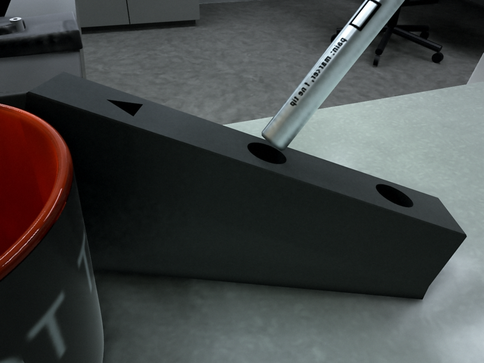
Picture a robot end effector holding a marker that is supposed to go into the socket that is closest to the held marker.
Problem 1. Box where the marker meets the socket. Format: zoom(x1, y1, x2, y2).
zoom(180, 60, 340, 220)
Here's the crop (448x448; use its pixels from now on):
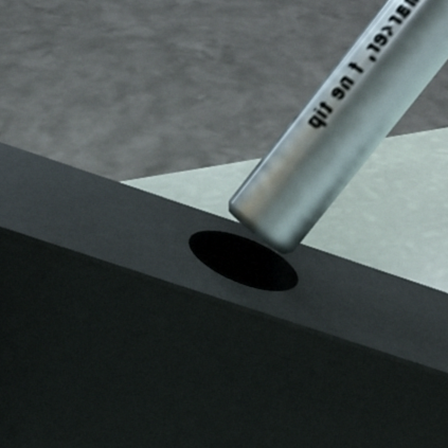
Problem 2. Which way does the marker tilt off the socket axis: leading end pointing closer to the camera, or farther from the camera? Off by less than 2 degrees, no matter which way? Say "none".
closer
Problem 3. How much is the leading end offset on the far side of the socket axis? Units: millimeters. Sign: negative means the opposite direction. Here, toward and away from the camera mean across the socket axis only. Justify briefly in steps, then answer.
Leading end at [255, 232], socket at [243, 259]
Gap along the axis ≈ 4.5 mm
Pushed straight in, it lands at [243, 261]
Its miss has a component of 1.9 px closer to the camera
Scale that way ≈ 2.86 px/mm
Offset = 1.9 / 2.86 = 0.7 mm
Answer: -0.7
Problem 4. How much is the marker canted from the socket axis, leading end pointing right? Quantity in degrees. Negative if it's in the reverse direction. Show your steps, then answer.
Leading end at [255, 232]
30 mm back along its center line: [403, 46]
If it were straight, that would be at [346, 14]
The difference has a component of 66.8 px right
At about 8.13 px/mm, that's 66.8 / 8.13 = 8.2 mm
Its back end leans asin(8.2 / 30) = 16° that way, so its leading end points left
Answer: -16
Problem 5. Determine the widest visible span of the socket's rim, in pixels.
117 px
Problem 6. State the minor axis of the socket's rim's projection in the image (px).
45 px
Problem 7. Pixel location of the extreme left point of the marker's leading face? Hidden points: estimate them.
[223, 207]
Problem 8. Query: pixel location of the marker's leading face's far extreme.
[254, 228]
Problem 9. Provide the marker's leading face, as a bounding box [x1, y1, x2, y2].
[223, 207, 288, 258]
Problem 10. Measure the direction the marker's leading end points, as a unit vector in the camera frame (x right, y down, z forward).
[-0.61, 0.77, 0.18]
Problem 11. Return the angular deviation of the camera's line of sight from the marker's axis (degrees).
87 degrees
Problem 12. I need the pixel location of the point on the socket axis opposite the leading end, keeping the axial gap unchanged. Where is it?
[255, 230]
